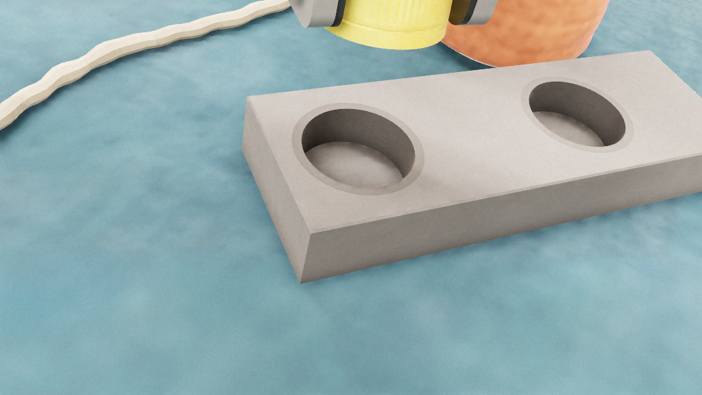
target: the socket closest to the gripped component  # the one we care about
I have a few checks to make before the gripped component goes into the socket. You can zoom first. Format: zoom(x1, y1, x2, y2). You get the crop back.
zoom(110, 0, 450, 340)
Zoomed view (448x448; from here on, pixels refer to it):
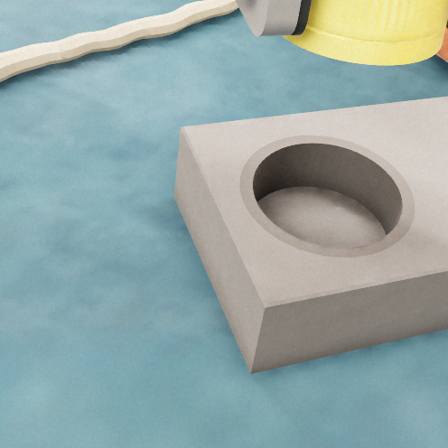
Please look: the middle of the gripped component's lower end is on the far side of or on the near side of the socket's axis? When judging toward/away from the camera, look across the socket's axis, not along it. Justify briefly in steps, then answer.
Lower end at (356, 27), socket at (328, 192)
Gap along the axis ≈ 37.8 mm
Pushed straight in, it lands at (316, 192)
Its miss has a component of 2.8 px to the near side
Scale that way ≈ 3.34 px/mm
Offset = 2.8 / 3.34 = 0.8 mm
=> near side
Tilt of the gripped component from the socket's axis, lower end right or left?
right
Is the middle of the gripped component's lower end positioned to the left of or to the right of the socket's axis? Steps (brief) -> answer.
Lower end at (356, 27), socket at (328, 192)
Gap along the axis ≈ 37.8 mm
Pushed straight in, it lands at (316, 192)
Its miss has a component of 11.7 px left
Scale that way ≈ 5.07 px/mm
Offset = 11.7 / 5.07 = 2.3 mm
=> left
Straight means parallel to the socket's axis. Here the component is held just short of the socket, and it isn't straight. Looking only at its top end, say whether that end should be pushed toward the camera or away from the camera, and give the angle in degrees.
Toward the camera, 9°
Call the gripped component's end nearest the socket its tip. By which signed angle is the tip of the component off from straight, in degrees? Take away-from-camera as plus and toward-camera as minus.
-9°
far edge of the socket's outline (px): (339, 146)
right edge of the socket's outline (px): (402, 210)
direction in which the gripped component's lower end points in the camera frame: [-0.14, 0.80, 0.59]
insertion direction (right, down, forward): [-0.18, 0.68, 0.71]
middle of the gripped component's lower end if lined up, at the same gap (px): (370, 27)
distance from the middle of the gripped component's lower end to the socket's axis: 2.5 mm
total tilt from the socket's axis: 10 degrees
